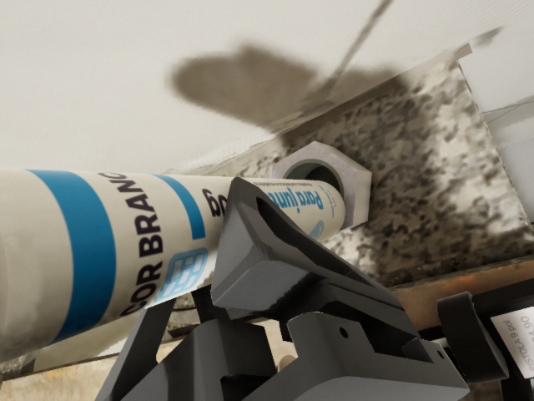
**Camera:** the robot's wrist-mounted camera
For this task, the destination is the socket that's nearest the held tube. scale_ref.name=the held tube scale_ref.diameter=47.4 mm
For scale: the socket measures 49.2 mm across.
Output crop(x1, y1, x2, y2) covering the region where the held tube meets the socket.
crop(170, 70, 410, 310)
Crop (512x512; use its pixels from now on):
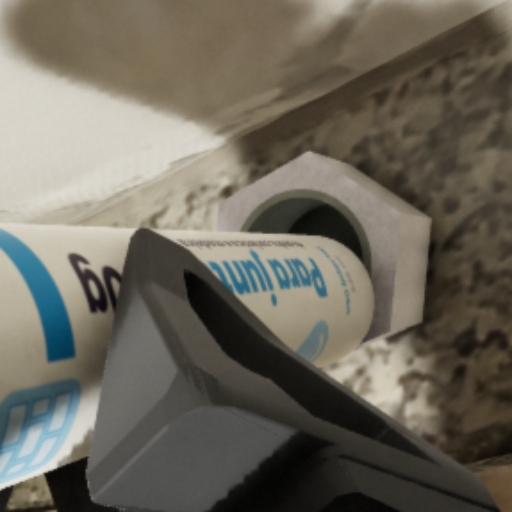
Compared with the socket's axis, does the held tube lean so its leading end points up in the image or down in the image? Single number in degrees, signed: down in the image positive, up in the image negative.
-1
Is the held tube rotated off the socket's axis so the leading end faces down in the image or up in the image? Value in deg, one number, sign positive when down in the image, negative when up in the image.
-1
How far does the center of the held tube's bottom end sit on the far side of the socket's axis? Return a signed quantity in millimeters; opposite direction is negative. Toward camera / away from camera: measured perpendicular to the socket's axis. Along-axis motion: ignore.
-5.1
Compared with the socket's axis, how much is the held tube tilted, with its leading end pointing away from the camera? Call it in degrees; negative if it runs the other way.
0
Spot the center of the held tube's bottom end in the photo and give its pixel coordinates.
[310, 300]
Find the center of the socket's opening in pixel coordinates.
[298, 263]
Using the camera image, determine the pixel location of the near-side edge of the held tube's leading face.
[373, 296]
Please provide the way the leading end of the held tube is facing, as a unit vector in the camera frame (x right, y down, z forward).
[0.49, -0.03, 0.87]
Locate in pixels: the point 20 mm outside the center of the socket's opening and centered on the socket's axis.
[276, 264]
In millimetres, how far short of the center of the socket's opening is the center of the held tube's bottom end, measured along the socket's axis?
4.1 mm
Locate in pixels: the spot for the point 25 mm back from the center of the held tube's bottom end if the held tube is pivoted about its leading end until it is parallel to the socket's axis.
[282, 304]
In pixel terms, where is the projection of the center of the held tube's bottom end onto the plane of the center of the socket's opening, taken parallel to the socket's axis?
[314, 300]
